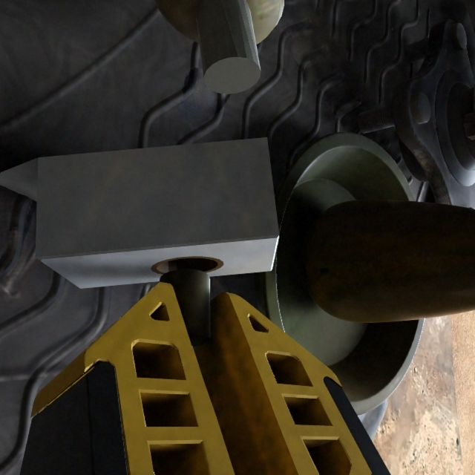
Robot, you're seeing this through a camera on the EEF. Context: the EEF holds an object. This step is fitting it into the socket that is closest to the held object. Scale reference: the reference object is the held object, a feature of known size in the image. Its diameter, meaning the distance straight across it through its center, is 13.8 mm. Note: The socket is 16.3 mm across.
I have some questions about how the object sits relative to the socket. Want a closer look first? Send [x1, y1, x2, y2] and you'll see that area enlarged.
[130, 190, 270, 330]
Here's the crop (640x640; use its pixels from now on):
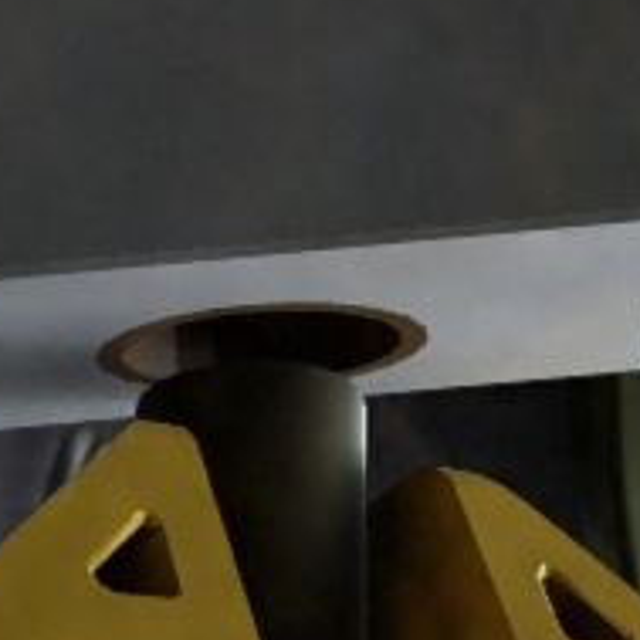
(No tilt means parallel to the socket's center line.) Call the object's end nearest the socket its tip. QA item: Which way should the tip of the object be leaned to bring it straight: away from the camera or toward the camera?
The tip should be leaned 7.9° toward the camera.
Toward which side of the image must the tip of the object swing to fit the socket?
Left
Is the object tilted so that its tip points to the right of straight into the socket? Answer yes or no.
yes
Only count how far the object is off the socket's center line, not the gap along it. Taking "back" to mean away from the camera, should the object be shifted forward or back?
forward
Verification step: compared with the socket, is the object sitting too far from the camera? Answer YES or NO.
YES
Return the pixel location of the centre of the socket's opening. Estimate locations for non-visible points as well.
(263, 349)
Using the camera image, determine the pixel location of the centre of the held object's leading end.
(250, 401)
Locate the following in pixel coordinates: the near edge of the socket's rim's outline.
(261, 311)
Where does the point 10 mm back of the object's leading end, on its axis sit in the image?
(255, 559)
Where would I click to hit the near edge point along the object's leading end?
(247, 356)
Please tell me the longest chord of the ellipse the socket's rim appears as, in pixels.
279 px
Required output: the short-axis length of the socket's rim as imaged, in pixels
72 px
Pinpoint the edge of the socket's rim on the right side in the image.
(402, 340)
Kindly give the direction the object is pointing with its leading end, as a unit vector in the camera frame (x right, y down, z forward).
[-0.07, -0.90, 0.44]
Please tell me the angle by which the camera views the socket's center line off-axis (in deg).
75.0 degrees
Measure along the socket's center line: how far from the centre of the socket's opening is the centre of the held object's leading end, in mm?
1.8 mm
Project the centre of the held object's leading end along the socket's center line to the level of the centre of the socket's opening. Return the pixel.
(248, 372)
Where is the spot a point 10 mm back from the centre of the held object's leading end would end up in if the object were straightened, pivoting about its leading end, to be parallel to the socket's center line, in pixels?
(260, 565)
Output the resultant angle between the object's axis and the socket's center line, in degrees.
8.1 degrees
